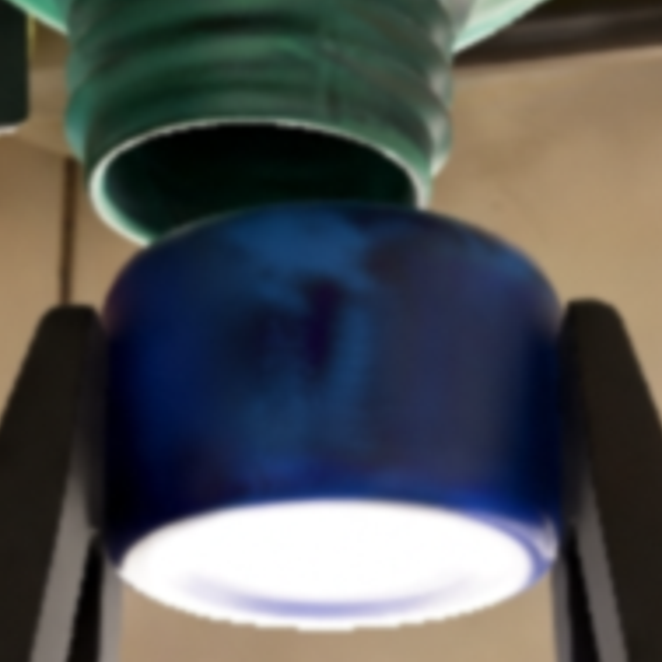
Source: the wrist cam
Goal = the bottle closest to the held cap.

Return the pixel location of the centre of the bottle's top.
x=259, y=199
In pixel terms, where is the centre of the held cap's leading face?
x=334, y=314
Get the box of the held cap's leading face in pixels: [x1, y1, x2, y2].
[103, 196, 561, 406]
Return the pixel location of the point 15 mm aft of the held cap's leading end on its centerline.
x=334, y=500
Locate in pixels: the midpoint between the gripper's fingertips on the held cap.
x=334, y=328
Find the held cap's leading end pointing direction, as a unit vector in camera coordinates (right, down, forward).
[-0.03, -0.90, 0.44]
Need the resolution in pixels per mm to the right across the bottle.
12.8
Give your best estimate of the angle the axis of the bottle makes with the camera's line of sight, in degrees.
64 deg
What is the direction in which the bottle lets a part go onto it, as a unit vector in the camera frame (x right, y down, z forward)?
[-0.02, -0.93, 0.37]
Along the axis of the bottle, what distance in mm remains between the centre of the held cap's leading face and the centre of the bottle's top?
10 mm
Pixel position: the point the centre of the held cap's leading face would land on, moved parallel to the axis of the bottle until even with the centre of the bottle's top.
x=335, y=197
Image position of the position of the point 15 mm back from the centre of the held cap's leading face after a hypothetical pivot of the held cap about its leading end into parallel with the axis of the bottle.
x=333, y=505
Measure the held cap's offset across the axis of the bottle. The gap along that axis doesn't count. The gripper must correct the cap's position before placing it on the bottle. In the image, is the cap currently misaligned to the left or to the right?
To the right
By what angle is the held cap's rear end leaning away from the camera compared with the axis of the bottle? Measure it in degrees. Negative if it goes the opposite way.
-5
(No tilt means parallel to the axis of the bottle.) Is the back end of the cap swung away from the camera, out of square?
No
